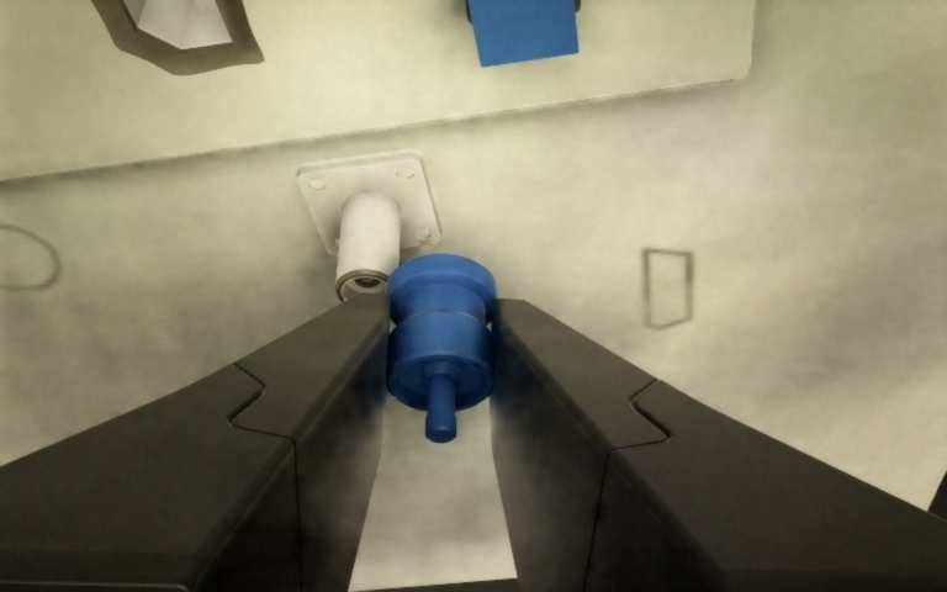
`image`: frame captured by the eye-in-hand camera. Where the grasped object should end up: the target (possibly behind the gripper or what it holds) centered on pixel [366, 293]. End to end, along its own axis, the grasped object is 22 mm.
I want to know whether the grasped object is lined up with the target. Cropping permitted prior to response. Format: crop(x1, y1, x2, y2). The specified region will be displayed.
crop(330, 160, 670, 500)
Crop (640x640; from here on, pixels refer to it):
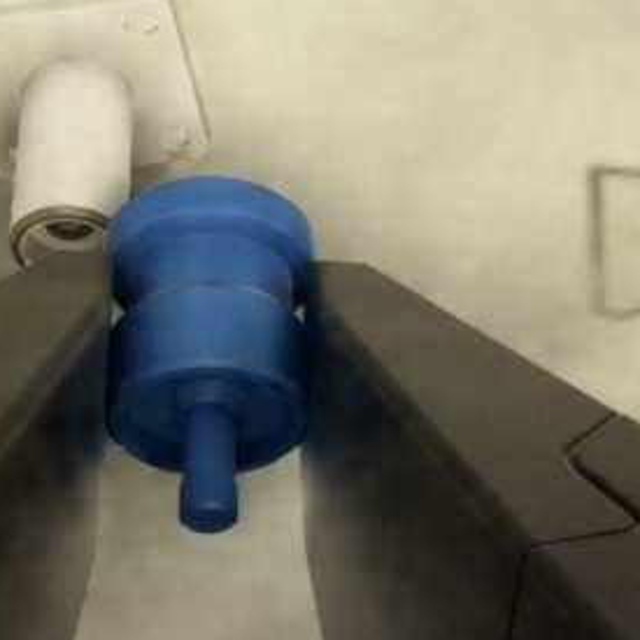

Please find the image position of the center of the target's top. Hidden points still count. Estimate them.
[68, 250]

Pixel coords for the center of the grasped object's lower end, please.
[209, 240]

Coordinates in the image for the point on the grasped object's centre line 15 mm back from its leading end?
[208, 422]

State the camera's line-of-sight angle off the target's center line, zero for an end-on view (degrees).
51

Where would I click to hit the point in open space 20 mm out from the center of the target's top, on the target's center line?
[53, 495]

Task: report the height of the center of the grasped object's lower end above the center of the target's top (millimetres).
1.4

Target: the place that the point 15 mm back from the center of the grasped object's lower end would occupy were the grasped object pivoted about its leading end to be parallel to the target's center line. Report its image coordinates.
[209, 423]

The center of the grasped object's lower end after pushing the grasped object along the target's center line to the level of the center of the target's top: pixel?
[209, 225]

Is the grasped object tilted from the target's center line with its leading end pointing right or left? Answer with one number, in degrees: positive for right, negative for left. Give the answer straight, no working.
0

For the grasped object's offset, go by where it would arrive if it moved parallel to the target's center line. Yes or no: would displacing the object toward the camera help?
No

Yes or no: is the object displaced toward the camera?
Yes

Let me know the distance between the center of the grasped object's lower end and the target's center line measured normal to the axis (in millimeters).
10.3
